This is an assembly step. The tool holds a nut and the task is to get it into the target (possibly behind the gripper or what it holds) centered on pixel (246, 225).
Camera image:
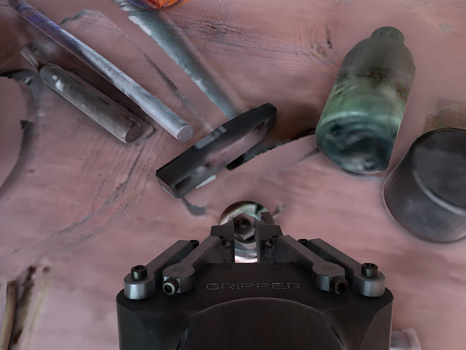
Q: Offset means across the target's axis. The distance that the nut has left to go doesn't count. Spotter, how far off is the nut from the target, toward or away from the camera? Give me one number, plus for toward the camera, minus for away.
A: +3.1 mm
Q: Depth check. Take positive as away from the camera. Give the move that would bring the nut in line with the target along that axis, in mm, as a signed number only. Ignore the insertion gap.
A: +3.1
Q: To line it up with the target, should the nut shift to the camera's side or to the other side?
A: the other side
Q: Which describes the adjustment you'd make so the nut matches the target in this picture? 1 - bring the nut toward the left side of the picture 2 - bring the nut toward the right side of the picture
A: 2
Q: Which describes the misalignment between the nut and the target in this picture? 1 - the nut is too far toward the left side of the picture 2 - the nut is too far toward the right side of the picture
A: 1
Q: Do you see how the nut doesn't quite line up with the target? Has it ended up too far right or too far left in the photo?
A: It's ended up too far left.
